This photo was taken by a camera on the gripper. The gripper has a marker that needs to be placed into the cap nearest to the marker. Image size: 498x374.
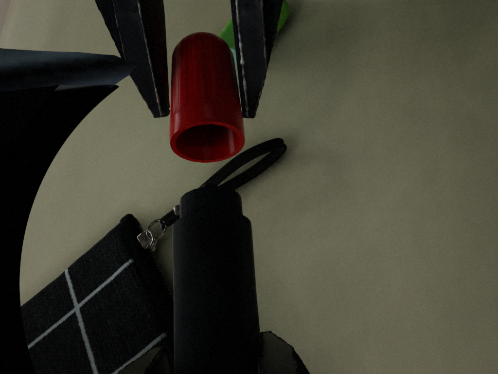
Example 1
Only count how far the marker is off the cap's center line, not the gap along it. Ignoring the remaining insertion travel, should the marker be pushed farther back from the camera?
No.

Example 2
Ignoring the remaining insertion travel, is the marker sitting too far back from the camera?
Yes.

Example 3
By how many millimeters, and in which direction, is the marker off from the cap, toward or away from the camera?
1.6 mm away from the camera
